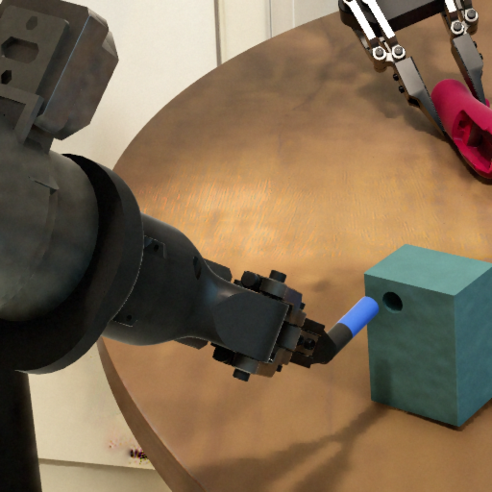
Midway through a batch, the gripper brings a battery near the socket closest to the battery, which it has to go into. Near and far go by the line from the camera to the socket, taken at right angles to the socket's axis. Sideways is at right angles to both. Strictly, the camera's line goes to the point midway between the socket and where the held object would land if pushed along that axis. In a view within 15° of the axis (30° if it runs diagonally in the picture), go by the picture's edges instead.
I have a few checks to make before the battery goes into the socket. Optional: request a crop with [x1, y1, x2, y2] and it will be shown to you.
[320, 270, 420, 370]
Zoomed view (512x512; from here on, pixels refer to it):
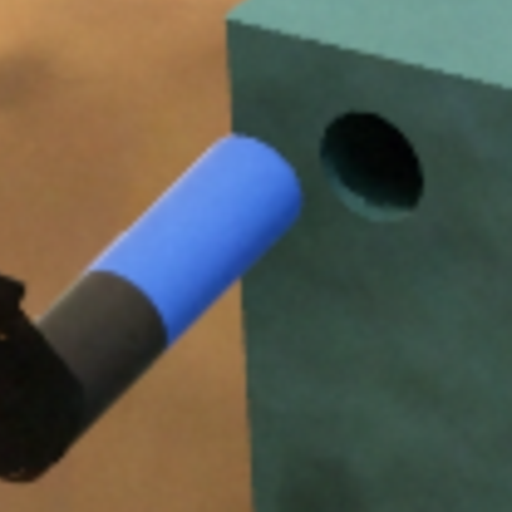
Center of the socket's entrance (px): (371, 166)
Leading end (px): (263, 174)
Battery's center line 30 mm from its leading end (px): (84, 352)
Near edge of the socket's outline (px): (408, 140)
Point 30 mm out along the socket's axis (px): (192, 299)
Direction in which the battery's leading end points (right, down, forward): [0.59, -0.51, 0.62]
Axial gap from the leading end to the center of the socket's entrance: 8 mm
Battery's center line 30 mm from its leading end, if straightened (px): (80, 307)
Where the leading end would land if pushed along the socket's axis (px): (309, 140)

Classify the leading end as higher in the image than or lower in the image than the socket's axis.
Higher

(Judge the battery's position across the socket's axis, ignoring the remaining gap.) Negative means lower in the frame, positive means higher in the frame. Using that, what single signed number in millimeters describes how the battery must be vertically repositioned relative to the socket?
-5 mm

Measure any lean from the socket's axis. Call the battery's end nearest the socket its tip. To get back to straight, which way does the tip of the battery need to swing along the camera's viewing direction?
Away from the camera

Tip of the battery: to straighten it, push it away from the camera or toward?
Away

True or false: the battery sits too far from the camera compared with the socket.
True

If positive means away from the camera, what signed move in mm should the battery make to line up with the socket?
-4 mm
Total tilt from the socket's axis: 9 degrees
